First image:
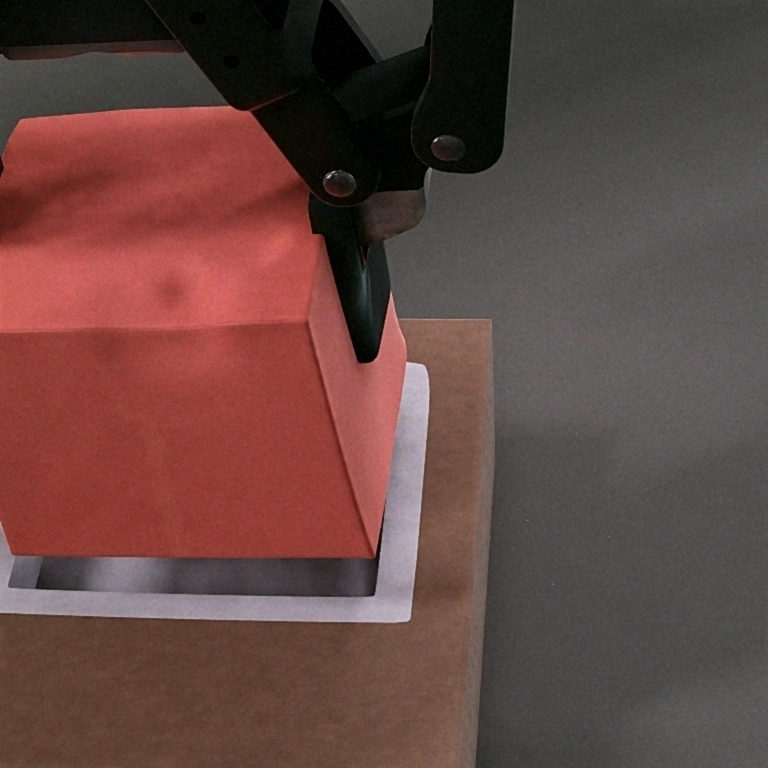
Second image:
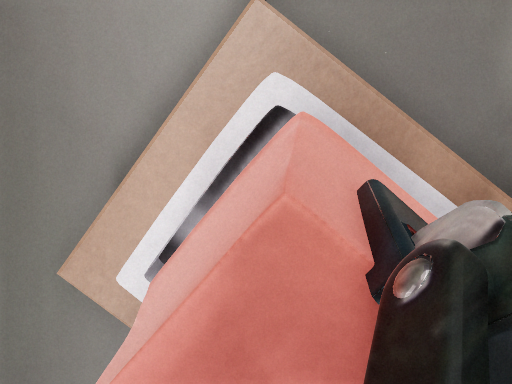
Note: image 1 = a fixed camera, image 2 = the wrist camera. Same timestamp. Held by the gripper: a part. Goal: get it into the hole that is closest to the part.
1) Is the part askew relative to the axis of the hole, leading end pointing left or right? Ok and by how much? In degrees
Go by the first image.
right, 4°
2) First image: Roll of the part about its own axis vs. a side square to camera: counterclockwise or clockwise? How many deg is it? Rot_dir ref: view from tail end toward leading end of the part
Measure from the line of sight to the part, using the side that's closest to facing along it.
clockwise, 18°
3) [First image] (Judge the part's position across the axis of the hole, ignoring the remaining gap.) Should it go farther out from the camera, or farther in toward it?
Farther out from the camera, 4.2 mm.
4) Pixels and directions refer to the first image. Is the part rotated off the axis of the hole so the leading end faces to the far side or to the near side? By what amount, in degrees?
far side, 1°
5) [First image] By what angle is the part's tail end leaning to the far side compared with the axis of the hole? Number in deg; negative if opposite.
-1
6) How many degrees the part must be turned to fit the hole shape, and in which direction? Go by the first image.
3° counterclockwise
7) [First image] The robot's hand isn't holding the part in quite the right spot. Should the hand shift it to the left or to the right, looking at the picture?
It should shift it to the left.
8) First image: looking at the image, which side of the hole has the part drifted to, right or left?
right
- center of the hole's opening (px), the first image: (212, 479)
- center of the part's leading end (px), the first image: (220, 444)
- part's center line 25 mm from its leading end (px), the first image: (196, 340)
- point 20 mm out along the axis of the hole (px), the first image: (202, 396)
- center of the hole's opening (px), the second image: (290, 257)
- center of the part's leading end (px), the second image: (307, 272)
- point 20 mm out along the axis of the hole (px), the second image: (288, 285)
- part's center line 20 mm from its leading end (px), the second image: (306, 312)
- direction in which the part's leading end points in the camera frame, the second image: [0.11, -0.29, 0.95]
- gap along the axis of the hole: 11.7 mm
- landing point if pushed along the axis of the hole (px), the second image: (307, 257)
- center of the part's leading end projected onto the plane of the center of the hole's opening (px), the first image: (225, 492)
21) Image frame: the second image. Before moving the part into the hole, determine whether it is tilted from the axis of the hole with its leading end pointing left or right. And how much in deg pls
right, 1°
